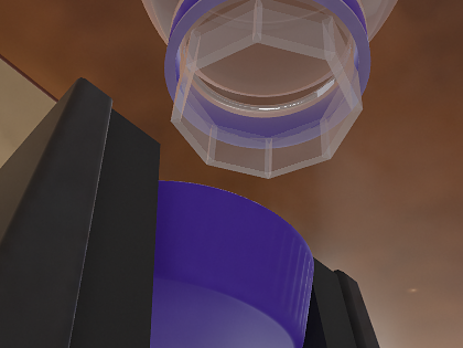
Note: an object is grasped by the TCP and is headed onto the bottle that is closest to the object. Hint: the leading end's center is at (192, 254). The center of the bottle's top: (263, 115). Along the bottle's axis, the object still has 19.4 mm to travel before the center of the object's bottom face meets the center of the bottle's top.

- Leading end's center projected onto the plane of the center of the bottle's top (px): (204, 153)

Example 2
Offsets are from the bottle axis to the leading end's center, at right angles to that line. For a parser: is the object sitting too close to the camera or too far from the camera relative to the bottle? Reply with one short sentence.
It is too far from the camera.

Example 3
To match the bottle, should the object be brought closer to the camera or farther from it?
Closer

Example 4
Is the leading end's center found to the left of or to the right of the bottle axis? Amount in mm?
Left, 8.4 mm

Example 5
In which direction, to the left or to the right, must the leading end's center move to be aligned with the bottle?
Right

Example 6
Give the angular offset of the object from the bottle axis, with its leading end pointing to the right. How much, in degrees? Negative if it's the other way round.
5

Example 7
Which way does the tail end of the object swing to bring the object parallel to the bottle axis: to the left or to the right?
Right

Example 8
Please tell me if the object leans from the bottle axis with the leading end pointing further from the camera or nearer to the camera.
Nearer

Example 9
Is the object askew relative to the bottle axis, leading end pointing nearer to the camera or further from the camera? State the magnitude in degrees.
Nearer, 3°
